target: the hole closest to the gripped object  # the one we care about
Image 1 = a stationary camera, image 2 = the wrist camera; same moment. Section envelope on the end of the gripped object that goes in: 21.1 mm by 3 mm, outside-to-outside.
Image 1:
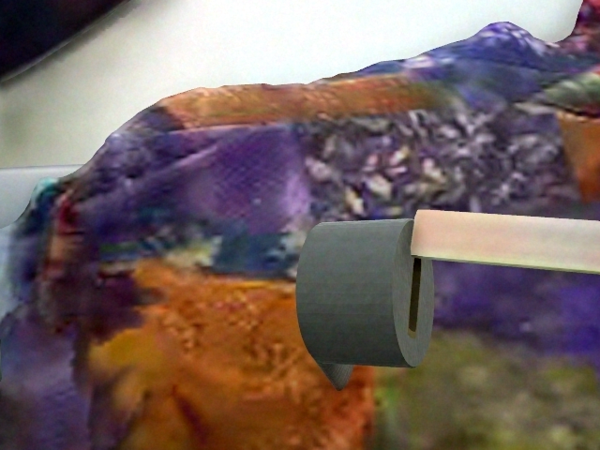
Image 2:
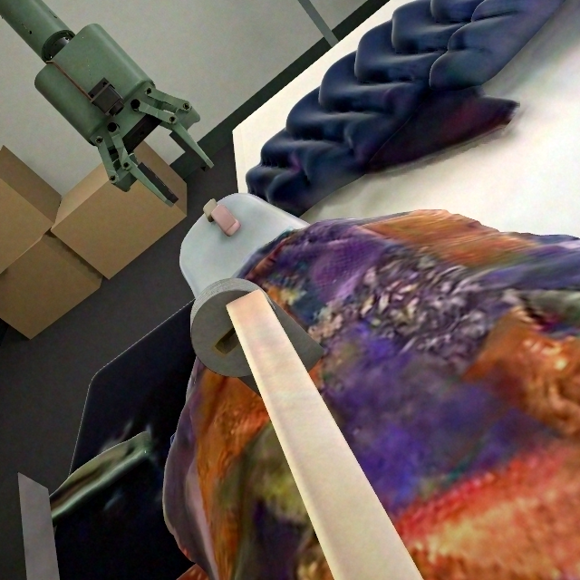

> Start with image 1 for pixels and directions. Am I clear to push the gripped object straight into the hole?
Not yet. Swing the gripped object's tail end 6.0° toward the top of the picture and 8.6° toward the viewer, pivoting on its leading end. Roll it 19.8° anticlockwise, as seen from its tail end. Shift the gripped object 20 mm toward the bottom of the picture and 6 mm away from the viewer. Then push it straight in.
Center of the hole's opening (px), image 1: (415, 292)
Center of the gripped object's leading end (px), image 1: (411, 232)
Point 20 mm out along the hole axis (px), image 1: (474, 292)
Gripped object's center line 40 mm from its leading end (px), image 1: (538, 242)
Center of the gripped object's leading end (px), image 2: (243, 297)
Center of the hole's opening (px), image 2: (237, 334)
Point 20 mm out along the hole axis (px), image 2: (240, 344)
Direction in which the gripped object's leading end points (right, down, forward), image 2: [-0.24, -0.36, 0.90]
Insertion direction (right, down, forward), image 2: [-0.16, -0.21, 0.97]
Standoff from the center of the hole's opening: 1 mm
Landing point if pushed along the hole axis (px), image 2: (243, 297)
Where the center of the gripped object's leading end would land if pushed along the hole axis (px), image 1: (408, 232)
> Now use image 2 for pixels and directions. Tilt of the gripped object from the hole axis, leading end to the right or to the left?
Left
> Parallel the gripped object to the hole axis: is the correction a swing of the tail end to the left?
Yes
